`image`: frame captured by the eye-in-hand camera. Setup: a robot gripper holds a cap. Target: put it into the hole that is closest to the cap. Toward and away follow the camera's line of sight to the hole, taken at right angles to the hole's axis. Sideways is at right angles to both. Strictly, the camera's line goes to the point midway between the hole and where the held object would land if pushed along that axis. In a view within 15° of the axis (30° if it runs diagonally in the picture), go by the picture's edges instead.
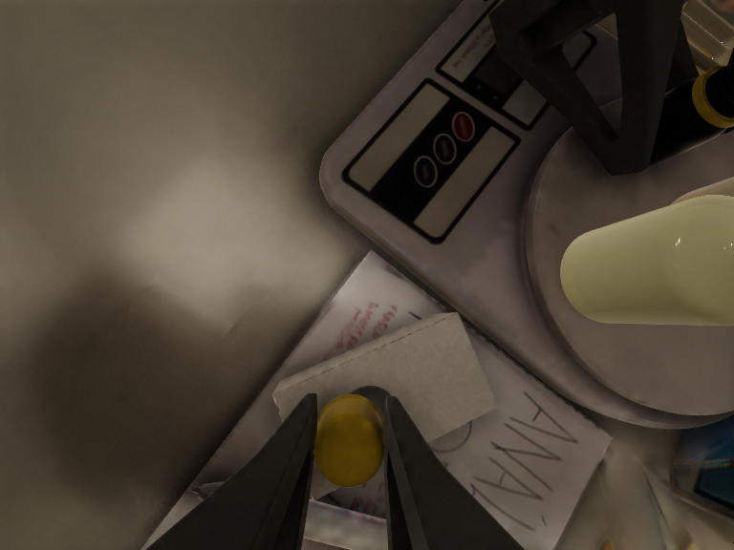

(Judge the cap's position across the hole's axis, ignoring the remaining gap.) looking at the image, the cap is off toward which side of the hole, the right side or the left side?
the left side
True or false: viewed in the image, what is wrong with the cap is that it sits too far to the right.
False
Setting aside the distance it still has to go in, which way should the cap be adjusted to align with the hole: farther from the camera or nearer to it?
Farther
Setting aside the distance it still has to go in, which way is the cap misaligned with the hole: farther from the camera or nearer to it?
Nearer
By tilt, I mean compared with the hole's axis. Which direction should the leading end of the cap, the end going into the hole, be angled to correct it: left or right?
left
